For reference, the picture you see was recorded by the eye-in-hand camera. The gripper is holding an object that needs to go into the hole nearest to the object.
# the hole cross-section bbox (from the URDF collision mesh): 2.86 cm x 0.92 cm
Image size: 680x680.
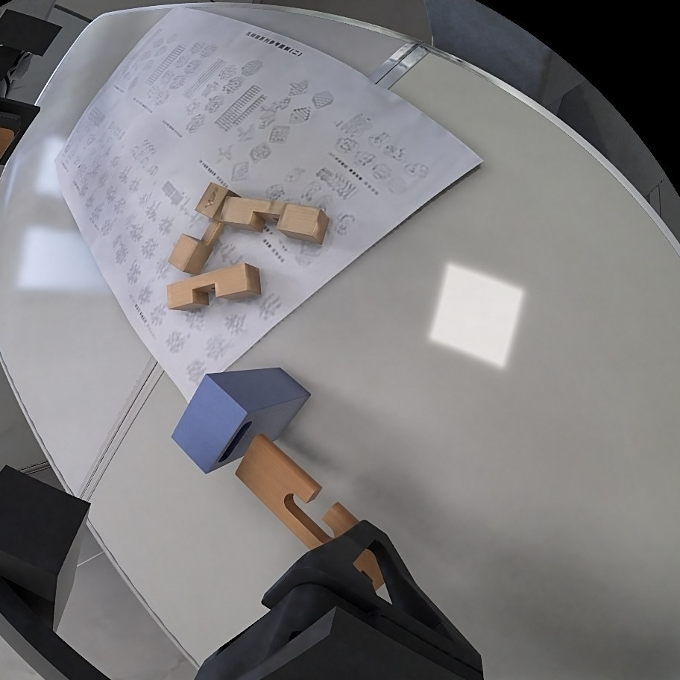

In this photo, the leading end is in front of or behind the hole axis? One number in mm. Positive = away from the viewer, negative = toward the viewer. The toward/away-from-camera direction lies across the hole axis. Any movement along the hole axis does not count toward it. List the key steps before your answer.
Leading end at (249, 455), hole at (234, 442)
Gap along the axis ≈ 7.9 mm
Pushed straight in, it lands at (238, 444)
Its miss has a component of 4.3 px away from the viewer
Scale that way ≈ 0.52 px/mm
Offset = 4.3 / 0.52 = 8.3 mm
Answer: 8.3
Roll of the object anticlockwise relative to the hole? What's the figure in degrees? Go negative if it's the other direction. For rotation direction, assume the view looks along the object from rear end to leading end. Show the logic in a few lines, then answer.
Across its leading end, its midline runs from (238, 474) to (260, 433)
Matched to the hole, that would run from (238, 474) to (260, 433)
So it's rolled about 0°
Answer: 0
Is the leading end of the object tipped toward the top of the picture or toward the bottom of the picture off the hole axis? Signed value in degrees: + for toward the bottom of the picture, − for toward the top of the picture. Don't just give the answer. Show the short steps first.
Leading end at (249, 455)
50 mm back along its center line: (318, 521)
If it were straight, that would be at (318, 523)
The difference has a component of 1.1 px toward the top of the picture
At about 2.07 px/mm, that's 1.1 / 2.07 = 0.5 mm
Its rear end leans asin(0.5 / 50) = 1° that way, so its leading end points toward the bottom of the picture
Answer: 1
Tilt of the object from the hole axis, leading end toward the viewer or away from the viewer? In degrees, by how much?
away, 13°
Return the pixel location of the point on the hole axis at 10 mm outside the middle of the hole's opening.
(248, 456)
